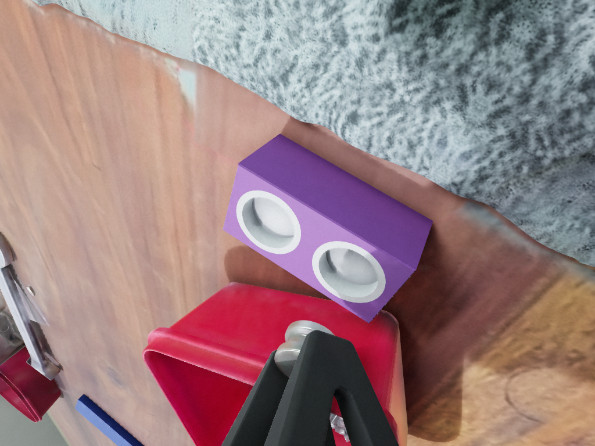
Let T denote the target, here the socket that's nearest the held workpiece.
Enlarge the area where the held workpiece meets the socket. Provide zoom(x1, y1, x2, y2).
zoom(230, 190, 430, 390)
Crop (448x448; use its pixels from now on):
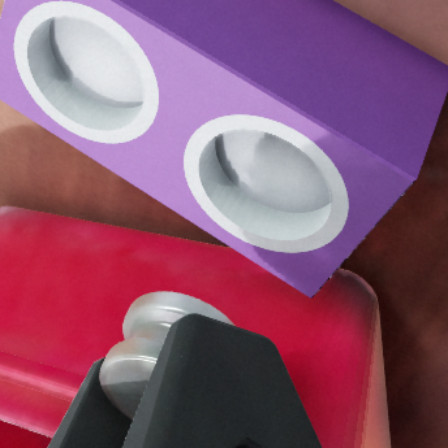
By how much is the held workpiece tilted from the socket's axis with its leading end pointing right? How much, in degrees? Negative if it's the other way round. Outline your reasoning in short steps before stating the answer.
Leading end at (186, 332)
10 mm back along its center line: (161, 395)
If it were straight, that would be at (154, 391)
The difference has a component of 8.5 px right
At about 8.04 px/mm, that's 8.5 / 8.04 = 1.1 mm
Its back end leans asin(1.1 / 10) = 6° that way, so its leading end points left
Answer: -6
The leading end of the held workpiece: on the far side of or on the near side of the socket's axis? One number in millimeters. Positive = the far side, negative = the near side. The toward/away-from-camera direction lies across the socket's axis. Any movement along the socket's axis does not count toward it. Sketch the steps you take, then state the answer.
Leading end at (186, 332), socket at (262, 186)
Gap along the axis ≈ 22.3 mm
Pushed straight in, it lands at (246, 224)
Its miss has a component of 40.9 px to the far side
Scale that way ≈ 4.48 px/mm
Offset = 40.9 / 4.48 = 9.1 mm
Answer: 9.1
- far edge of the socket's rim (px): (239, 227)
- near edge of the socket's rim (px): (287, 141)
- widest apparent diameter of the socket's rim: 143 px
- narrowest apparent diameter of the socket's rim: 98 px
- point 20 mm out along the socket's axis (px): (208, 281)
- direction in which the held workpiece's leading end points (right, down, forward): [0.36, -0.57, 0.74]
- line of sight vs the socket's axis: 46 deg
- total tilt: 6 deg
